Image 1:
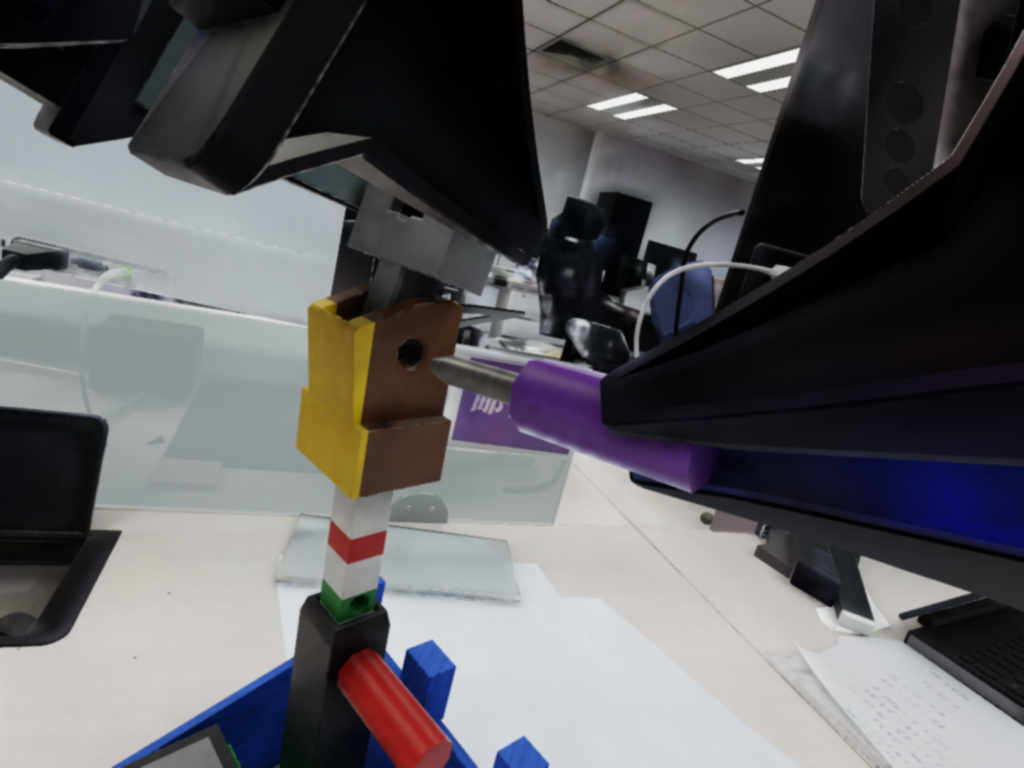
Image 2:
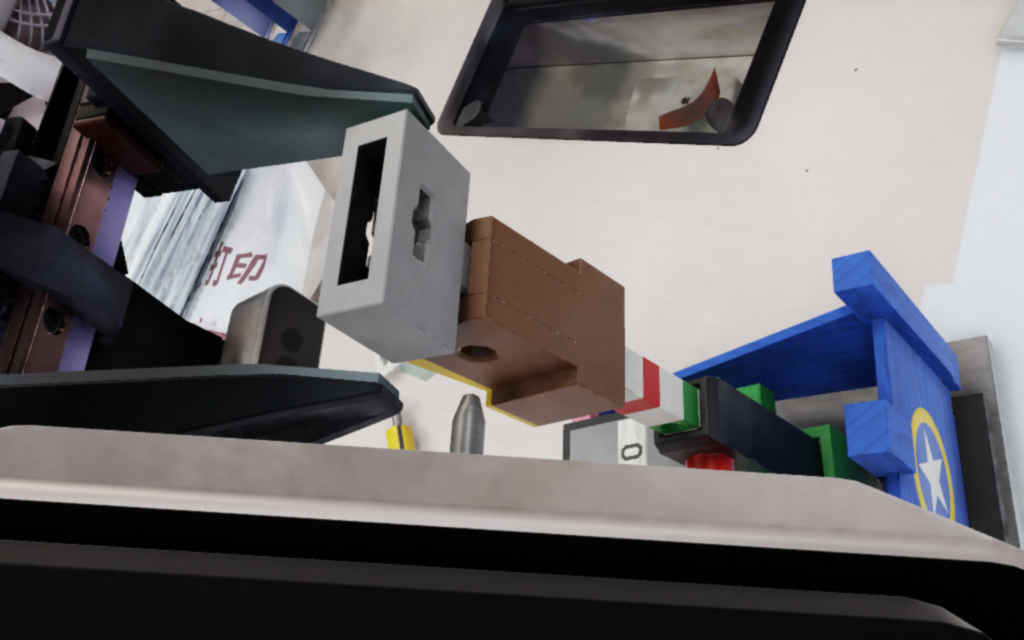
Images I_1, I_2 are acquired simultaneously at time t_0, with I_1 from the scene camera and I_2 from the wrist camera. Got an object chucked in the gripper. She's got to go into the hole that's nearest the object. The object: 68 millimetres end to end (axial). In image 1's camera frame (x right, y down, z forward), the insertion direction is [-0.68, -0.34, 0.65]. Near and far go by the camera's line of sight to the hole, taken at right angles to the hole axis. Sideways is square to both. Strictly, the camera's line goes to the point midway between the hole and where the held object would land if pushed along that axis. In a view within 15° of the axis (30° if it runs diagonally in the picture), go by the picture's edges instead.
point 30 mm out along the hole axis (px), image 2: (467, 488)
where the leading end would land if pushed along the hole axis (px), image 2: (474, 353)
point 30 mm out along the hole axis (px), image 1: (490, 395)
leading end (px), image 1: (434, 364)
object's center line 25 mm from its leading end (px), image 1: (514, 389)
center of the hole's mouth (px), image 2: (477, 353)
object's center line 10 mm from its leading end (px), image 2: (467, 439)
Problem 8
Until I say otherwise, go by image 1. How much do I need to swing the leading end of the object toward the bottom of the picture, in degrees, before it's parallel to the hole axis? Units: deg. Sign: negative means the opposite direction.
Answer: -8
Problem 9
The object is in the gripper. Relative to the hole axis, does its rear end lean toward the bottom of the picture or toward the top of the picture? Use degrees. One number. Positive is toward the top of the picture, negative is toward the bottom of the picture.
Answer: 8
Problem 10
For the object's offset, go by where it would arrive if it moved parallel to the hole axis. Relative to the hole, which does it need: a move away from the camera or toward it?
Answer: away
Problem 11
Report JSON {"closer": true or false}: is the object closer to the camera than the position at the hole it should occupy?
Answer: {"closer": true}
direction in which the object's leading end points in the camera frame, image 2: [0.05, -0.83, 0.55]
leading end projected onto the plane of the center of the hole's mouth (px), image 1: (410, 352)
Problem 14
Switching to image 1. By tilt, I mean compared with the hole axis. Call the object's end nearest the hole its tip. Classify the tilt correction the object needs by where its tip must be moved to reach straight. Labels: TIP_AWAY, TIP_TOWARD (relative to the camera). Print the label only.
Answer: TIP_AWAY
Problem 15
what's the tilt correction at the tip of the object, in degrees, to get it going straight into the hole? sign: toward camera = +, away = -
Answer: -3°
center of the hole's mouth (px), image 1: (412, 353)
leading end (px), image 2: (471, 396)
